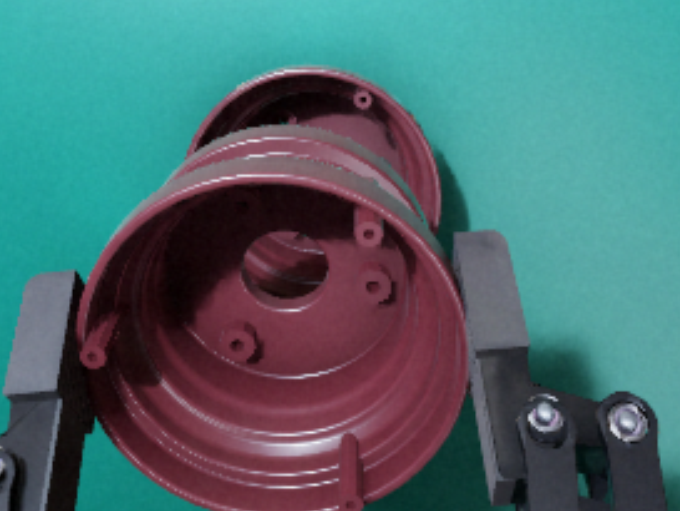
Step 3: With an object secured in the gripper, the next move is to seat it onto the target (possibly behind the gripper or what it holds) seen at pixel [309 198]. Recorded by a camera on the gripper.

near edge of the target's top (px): [347, 72]

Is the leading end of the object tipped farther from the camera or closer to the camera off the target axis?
closer

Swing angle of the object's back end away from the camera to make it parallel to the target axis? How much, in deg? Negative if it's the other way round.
-8
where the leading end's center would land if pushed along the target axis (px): [306, 198]

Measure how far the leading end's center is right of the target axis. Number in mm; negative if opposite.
-0.6

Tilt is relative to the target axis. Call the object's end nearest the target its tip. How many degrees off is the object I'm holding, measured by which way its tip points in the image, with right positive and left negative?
-4°
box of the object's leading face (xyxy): [143, 123, 432, 386]
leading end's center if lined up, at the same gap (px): [290, 261]
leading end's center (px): [287, 260]

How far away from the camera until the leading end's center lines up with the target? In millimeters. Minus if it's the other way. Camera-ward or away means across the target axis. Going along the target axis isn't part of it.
0.0

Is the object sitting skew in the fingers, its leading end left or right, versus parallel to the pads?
right
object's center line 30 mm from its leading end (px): [270, 369]
